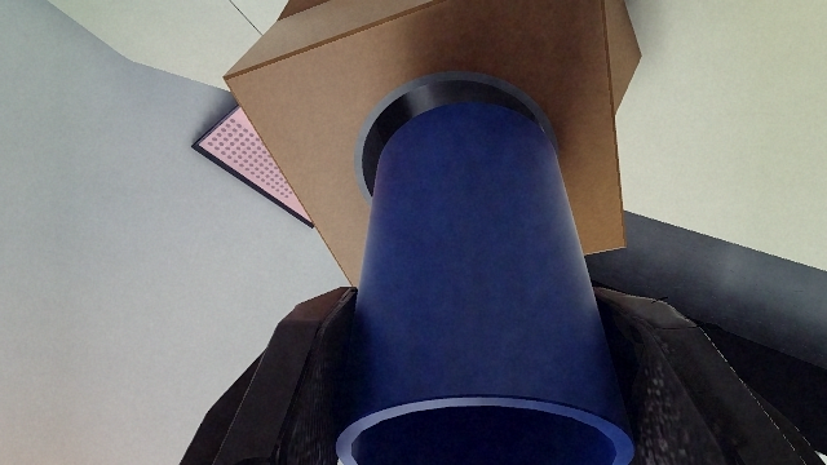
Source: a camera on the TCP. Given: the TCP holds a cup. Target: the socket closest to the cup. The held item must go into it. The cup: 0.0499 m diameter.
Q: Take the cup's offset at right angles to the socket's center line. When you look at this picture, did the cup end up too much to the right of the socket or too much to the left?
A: right
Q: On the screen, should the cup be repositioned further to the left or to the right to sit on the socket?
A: It should be repositioned further to the left.
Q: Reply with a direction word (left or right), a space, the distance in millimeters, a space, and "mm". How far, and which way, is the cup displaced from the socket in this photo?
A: right 3.2 mm
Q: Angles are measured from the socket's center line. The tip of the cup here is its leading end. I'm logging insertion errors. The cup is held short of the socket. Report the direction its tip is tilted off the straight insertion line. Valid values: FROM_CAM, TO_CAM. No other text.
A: TO_CAM
